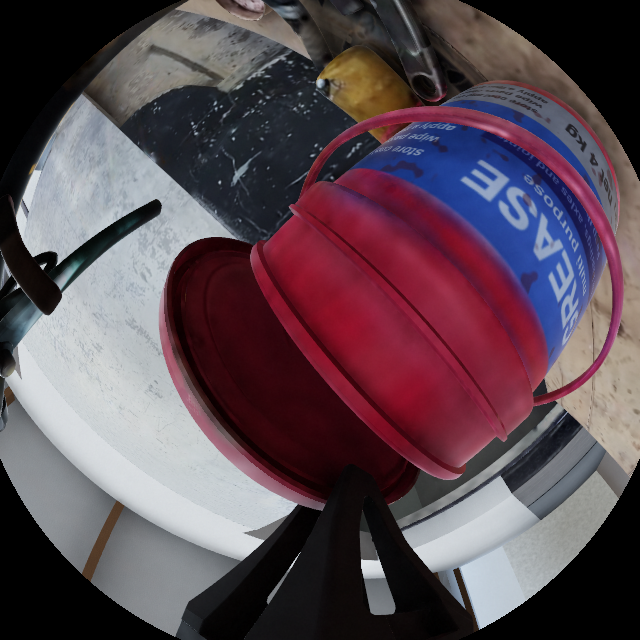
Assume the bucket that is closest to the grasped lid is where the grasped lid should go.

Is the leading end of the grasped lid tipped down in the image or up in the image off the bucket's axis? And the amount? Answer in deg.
Down, 1.4°

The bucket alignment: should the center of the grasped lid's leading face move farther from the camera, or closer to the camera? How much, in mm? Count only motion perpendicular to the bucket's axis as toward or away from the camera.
Hard to tell from this view: probably between 8.0 mm farther and 25.0 mm farther. A closer look or another angle would help.

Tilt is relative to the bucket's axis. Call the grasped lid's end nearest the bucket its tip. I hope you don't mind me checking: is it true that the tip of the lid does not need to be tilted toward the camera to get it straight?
Yes

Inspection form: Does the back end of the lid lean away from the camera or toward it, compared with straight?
The back end leans 5.7° away from the camera.
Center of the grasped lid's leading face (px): x=327, y=342
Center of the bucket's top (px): x=369, y=351
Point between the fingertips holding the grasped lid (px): x=344, y=477
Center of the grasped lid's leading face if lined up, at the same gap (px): x=353, y=365
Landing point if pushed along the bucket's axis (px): x=343, y=326
